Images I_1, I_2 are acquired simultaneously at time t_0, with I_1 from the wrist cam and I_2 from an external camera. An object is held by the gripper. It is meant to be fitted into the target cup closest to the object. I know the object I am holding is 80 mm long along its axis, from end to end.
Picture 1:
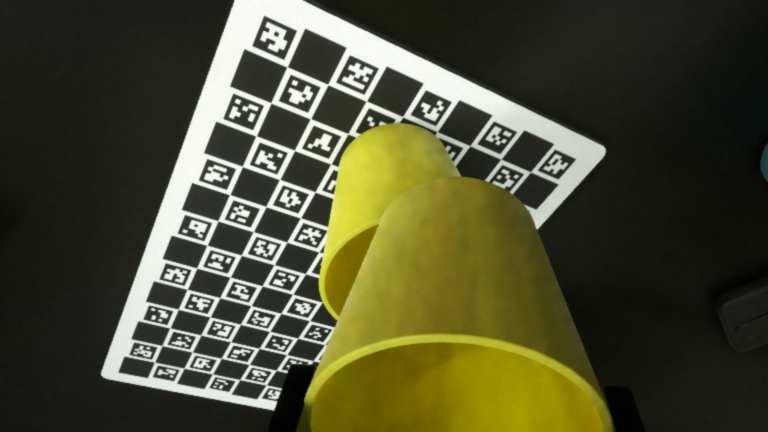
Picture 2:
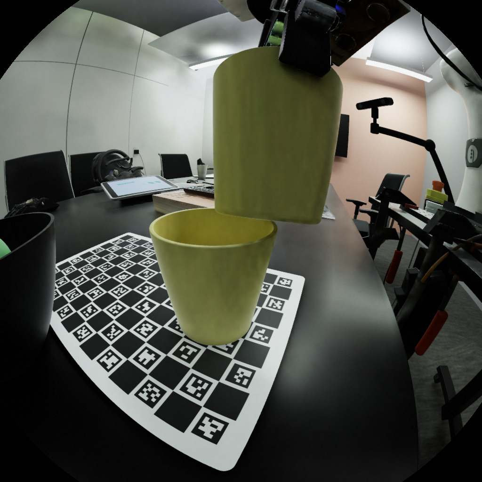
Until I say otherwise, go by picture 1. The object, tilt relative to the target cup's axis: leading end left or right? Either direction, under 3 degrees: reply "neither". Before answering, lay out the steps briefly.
Leading end at (455, 239)
50 mm back along its center line: (453, 345)
If it were straight, that would be at (486, 352)
The difference has a component of 30.9 px left
At about 3.35 px/mm, that's 30.9 / 3.35 = 9.2 mm
Its back end leans asin(9.2 / 50) = 11° that way, so its leading end points right
=> Right
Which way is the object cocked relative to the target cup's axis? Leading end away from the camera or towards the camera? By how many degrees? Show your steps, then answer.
If it were straight, the object would be seen about 45° from end-on
It's seen about 39° from end-on
Its back end leans 45 - 39 = 6° towards the camera, so its leading end points away from the camera
=> Away, 6 degrees
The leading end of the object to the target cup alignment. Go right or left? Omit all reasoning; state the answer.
Left
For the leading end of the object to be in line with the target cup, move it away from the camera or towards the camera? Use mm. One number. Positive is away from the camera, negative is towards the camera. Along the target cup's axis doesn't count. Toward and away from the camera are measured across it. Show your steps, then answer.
Picture 1: leading end at (455, 239), target cup at (413, 283)
Picture 2: leading end at (267, 217), target cup at (213, 221)
Let g be the gap along the axis, d the offset away from picture 1's camera, and s the offset to the right in picture 1
s ≈ 19.7 mm
In picture 1 it looks -13.1 mm out along the axis: 0.75 g + 0.66 d - 0.04 s = -13.1
In picture 2 it looks 29.4 mm across the axis (right is positive): -0.99 d + 0.17 s = 29.4
Solving: g = 6.7 mm, d = -26.3 mm
=> 26.3
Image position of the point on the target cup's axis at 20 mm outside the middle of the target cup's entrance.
(420, 321)
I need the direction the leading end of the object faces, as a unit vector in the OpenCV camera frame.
[0.12, -0.60, 0.79]
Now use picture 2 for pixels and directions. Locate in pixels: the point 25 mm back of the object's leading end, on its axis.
(271, 172)
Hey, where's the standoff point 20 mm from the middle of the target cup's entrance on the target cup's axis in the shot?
(213, 189)
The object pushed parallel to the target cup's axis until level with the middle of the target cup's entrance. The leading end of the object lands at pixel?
(266, 229)
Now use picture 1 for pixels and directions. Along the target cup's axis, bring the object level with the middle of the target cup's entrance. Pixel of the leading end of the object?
(452, 227)
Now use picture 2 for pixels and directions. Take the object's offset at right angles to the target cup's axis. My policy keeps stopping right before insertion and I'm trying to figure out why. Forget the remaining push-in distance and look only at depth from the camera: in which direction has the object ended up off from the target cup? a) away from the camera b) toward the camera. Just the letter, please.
b
